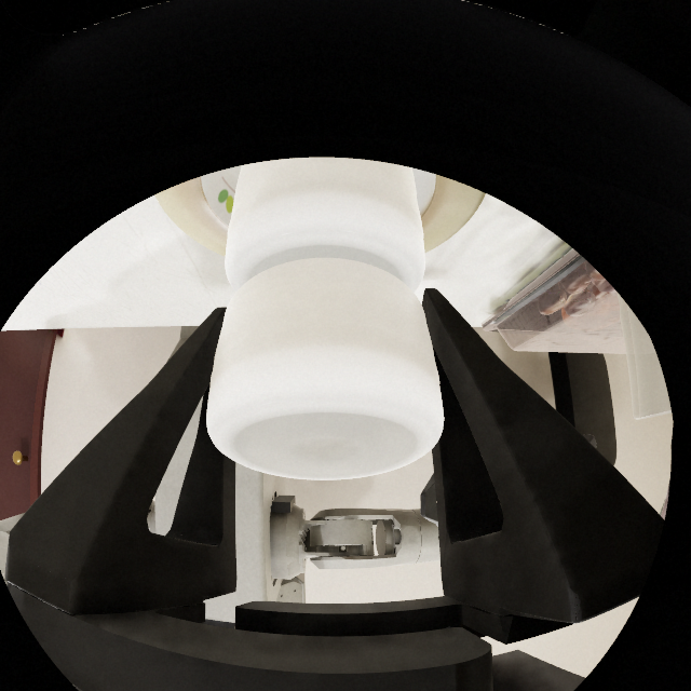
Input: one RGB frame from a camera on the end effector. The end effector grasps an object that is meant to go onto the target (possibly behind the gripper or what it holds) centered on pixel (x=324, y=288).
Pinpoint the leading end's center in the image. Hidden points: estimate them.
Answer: (324, 337)
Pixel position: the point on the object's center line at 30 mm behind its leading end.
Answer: (325, 445)
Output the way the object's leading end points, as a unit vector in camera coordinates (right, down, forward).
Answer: [-0.04, -0.80, 0.60]
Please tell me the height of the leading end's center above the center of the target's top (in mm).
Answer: 11.1 mm
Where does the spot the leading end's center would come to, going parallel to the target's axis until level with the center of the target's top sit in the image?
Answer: (325, 299)
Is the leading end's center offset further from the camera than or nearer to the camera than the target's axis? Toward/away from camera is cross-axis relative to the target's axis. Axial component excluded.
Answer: Further
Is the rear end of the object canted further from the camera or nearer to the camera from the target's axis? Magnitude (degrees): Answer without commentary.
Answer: Nearer, 20 deg
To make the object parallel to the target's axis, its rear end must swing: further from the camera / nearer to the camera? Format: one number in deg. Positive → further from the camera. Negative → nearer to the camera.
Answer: +20
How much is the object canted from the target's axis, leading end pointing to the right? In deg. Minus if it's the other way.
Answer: 0
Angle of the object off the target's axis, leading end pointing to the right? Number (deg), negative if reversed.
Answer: 0
